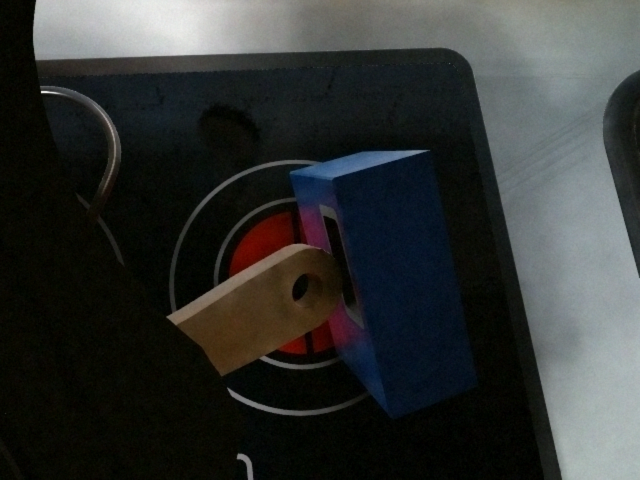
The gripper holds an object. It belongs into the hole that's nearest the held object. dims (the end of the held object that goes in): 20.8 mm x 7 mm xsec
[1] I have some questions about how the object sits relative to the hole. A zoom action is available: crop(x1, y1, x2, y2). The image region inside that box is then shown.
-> crop(170, 160, 410, 400)
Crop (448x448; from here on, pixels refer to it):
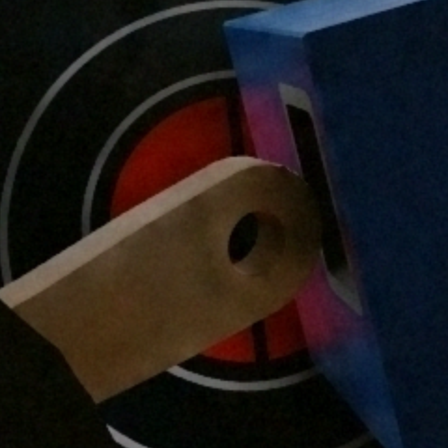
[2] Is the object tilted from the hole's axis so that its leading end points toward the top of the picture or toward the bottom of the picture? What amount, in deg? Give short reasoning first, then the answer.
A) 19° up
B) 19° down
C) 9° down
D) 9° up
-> Leading end at (306, 203)
30 mm back along its center line: (117, 307)
If it were straight, that would be at (92, 273)
The difference has a component of 39.3 px toward the bottom of the picture
At about 7.96 px/mm, that's 39.3 / 7.96 = 4.9 mm
Its tail end leans asin(4.9 / 30) = 9° that way, so its leading end points toward the top of the picture
So: D
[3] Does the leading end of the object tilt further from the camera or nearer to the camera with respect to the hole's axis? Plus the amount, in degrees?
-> further, 16°
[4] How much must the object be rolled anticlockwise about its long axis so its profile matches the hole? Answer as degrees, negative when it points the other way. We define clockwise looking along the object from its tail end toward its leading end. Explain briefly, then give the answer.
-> Across its leading end, its midline runs from (296, 168) to (316, 238)
Matched to the hole, that would run from (294, 167) to (318, 239)
So it's rolled about 6° clockwise
So: +6
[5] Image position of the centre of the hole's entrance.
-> (319, 197)
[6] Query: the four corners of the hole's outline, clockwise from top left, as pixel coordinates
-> (284, 102), (310, 112), (356, 296), (327, 271)
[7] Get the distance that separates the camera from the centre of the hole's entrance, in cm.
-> 13.9 cm
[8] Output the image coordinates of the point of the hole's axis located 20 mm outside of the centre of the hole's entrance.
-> (182, 241)
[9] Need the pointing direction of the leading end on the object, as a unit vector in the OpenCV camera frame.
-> [0.78, -0.40, 0.48]
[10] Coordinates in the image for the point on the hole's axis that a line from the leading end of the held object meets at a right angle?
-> (301, 202)
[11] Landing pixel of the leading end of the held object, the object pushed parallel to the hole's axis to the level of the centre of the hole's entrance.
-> (324, 197)
